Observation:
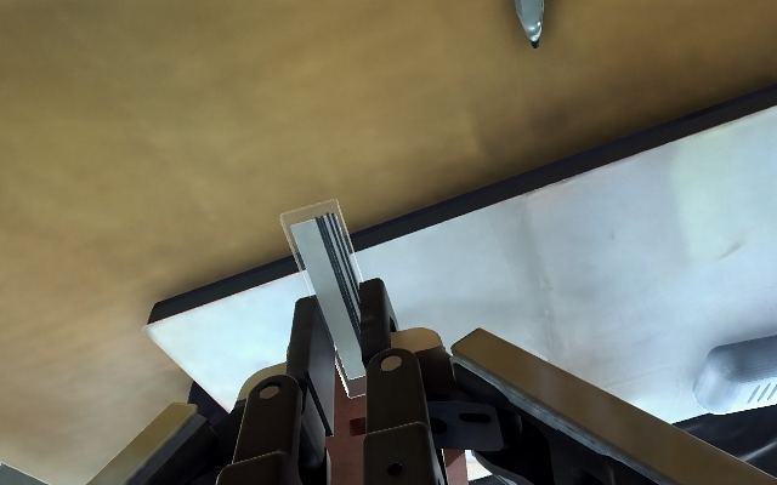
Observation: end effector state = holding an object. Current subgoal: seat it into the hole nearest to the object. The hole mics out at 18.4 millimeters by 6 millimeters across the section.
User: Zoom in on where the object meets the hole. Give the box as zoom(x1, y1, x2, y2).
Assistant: zoom(230, 230, 460, 460)
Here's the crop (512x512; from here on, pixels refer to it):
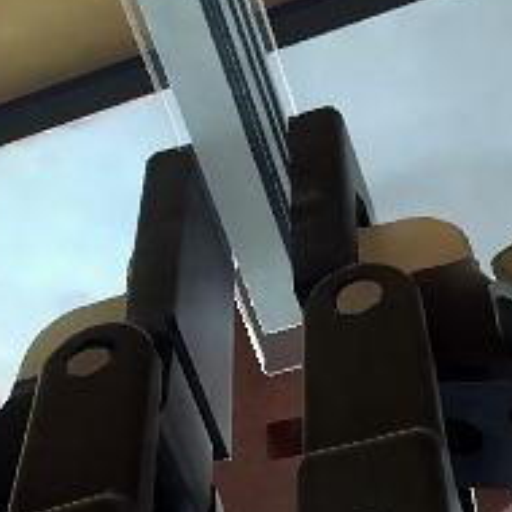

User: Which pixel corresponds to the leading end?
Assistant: [318, 355]

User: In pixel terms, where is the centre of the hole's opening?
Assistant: [327, 430]

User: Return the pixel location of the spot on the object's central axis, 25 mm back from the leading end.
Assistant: [270, 221]

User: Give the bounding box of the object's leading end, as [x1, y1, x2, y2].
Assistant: [264, 331, 372, 379]

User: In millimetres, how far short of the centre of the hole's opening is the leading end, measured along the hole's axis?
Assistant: 6.8 mm

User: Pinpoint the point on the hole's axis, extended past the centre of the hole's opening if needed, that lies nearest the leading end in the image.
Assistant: [319, 405]

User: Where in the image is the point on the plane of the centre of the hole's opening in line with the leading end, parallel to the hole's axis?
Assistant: [325, 379]

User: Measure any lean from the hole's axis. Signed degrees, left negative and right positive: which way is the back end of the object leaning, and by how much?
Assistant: -2°

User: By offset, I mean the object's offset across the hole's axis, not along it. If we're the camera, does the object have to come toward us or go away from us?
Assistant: toward us

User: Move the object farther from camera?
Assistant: No

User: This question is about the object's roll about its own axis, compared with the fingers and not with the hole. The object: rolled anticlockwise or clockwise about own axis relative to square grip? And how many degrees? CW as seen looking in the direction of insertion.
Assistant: 2 degrees anticlockwise

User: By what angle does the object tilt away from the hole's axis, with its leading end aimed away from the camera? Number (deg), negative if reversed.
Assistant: -16

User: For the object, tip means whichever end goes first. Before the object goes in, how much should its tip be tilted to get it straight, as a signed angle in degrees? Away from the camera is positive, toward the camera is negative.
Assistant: +16°

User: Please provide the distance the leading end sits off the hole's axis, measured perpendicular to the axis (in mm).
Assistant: 8.3

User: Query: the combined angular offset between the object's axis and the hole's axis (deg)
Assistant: 16
